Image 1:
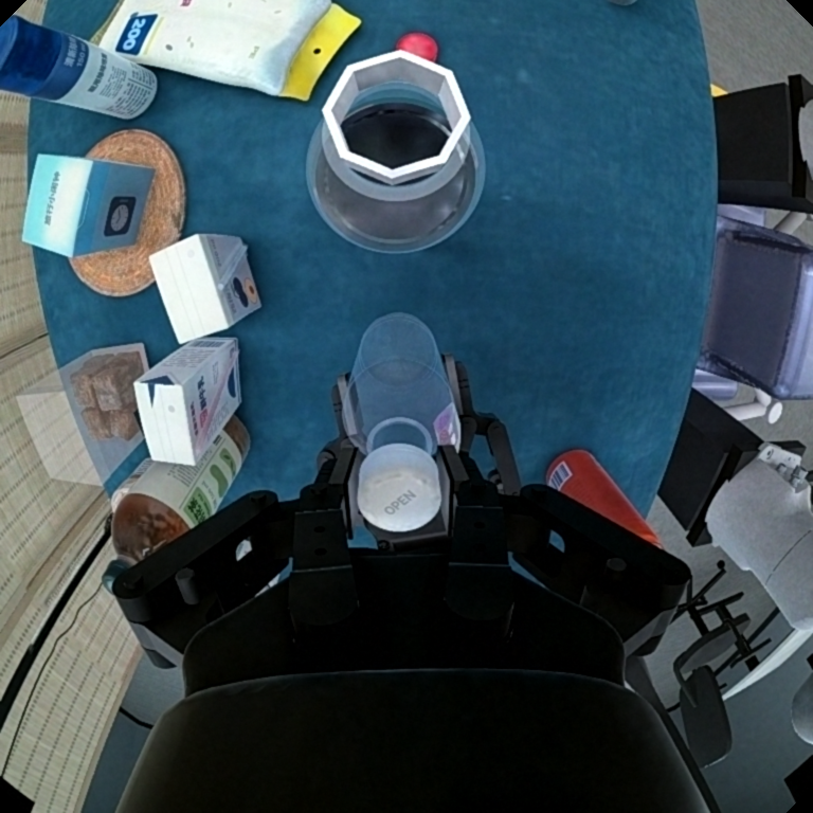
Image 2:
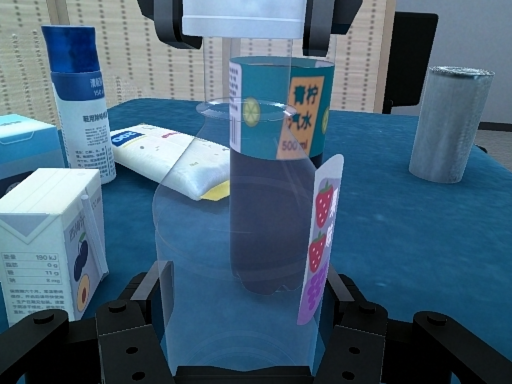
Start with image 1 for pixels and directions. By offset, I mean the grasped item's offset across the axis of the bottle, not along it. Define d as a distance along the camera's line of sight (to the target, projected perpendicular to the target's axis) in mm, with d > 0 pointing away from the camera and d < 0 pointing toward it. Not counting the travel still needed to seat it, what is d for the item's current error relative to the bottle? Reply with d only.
2.4
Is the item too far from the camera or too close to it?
Too far from the camera, by 2.4 mm.
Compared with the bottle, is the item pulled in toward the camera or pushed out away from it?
Pushed out
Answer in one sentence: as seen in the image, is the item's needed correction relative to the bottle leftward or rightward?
Its needed correction is rightward.
